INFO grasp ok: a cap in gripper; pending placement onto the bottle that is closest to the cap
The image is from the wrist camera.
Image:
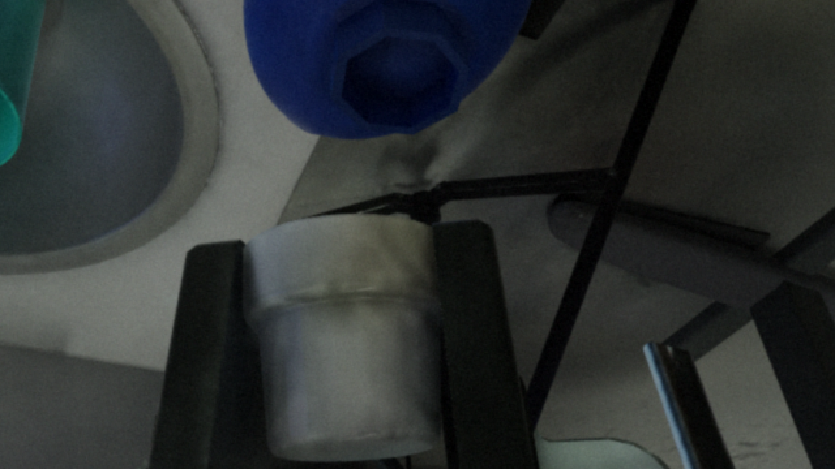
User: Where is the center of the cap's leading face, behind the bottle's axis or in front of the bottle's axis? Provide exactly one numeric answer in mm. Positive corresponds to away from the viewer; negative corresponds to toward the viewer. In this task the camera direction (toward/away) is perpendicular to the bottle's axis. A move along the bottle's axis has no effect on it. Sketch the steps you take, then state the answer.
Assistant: Leading end at (346, 250), bottle at (399, 84)
Gap along the axis ≈ 27.4 mm
Pushed straight on, it lands at (341, 100)
Its miss has a component of 12.0 px away from the viewer
Scale that way ≈ 5.56 px/mm
Offset = 12.0 / 5.56 = 2.2 mm
Final answer: +2.2
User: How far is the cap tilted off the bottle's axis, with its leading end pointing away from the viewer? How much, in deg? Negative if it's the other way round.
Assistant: -20
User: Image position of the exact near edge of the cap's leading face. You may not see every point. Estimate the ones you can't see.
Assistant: (338, 212)
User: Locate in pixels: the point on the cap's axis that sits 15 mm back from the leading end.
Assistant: (351, 374)
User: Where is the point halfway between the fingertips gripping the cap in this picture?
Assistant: (350, 283)
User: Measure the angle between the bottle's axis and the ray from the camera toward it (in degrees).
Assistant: 40°
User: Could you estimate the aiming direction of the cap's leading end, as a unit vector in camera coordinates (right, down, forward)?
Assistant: [-0.06, -0.94, 0.35]
